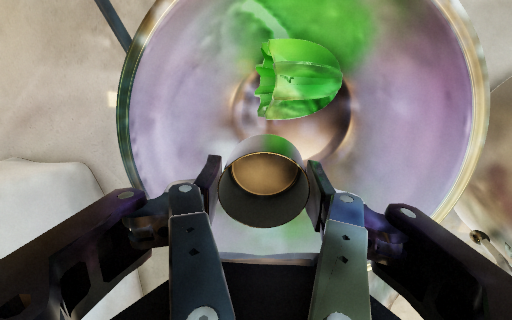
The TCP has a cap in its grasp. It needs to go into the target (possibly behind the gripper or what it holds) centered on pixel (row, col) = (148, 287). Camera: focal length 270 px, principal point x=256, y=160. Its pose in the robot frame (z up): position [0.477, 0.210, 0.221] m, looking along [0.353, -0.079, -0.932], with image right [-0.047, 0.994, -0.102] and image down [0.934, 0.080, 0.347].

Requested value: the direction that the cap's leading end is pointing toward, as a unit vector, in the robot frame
[-0.09, -0.09, -0.99]
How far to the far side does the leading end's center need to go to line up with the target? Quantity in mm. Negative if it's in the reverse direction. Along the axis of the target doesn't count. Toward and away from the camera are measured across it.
-10
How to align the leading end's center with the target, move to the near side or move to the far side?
Near side
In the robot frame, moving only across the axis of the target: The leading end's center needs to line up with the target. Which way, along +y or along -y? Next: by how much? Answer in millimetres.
+y, 11 mm
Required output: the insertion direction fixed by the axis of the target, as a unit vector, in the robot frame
[0.00, 0.00, -1.00]
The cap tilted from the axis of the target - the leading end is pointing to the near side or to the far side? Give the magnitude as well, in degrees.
Near side, 5°
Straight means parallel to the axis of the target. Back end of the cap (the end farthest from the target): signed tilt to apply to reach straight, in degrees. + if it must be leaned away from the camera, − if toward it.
-5°
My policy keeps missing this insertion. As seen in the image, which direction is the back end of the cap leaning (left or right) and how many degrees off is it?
Right, 5 degrees
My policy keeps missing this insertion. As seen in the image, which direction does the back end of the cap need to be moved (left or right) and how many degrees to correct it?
Left, 5 degrees
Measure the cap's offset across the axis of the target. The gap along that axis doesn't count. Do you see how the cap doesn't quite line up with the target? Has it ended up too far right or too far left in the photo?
It's ended up too far left.
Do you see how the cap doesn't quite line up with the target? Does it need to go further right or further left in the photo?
It needs to go further right.
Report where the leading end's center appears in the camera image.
x=264, y=167
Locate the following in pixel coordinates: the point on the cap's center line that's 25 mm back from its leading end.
x=265, y=191
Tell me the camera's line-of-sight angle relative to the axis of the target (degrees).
18°
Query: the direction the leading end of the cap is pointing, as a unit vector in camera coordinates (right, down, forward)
[0.02, -0.43, 0.90]
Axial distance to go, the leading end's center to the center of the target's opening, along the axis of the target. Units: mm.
5 mm
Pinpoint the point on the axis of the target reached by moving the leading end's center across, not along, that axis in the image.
x=287, y=151
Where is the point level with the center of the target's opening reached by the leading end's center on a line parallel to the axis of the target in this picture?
x=265, y=163
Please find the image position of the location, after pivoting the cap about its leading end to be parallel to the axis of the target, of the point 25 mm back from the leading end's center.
x=261, y=187
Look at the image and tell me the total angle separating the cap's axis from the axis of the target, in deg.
7°
